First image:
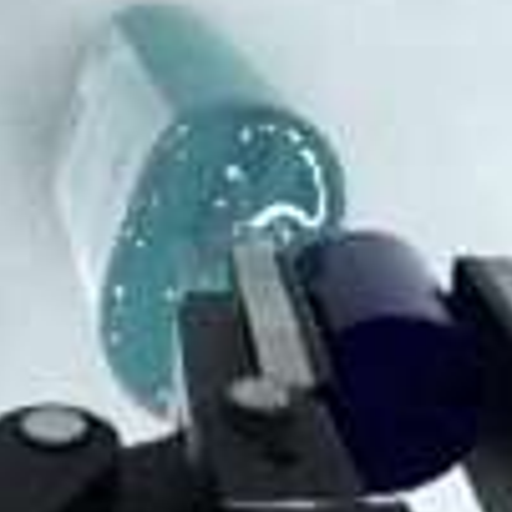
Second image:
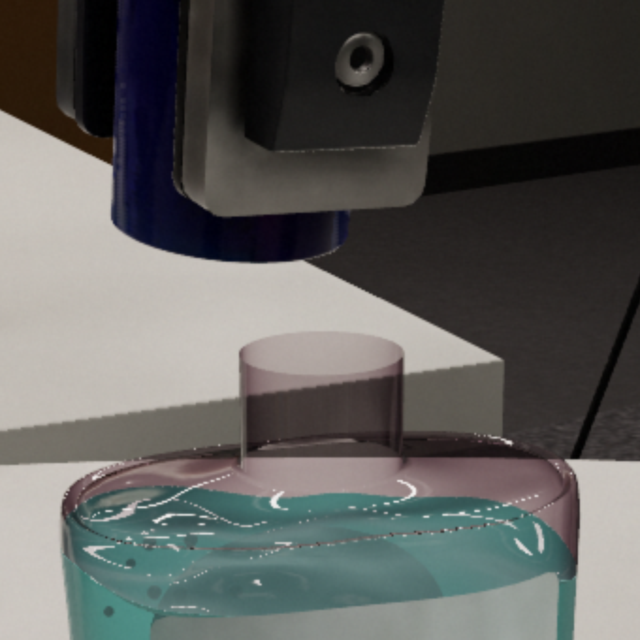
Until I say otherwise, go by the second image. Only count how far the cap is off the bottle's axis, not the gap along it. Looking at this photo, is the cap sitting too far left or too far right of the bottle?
It's sitting too far left.

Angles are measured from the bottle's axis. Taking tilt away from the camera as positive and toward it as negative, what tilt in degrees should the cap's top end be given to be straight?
+5°

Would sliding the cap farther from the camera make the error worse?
Yes

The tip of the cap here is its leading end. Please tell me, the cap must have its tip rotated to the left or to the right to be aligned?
To the right.

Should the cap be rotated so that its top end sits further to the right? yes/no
no

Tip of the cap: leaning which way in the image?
Left
